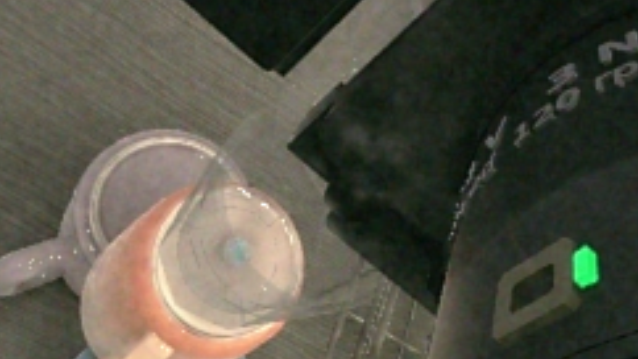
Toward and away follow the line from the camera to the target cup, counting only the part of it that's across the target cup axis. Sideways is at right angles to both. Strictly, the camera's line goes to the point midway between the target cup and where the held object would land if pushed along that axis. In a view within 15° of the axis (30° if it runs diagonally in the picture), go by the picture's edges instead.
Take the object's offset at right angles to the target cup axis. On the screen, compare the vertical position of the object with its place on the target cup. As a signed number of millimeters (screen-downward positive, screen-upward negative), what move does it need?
+7.5 mm
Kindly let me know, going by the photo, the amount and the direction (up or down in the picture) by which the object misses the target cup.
Up, 7.5 mm
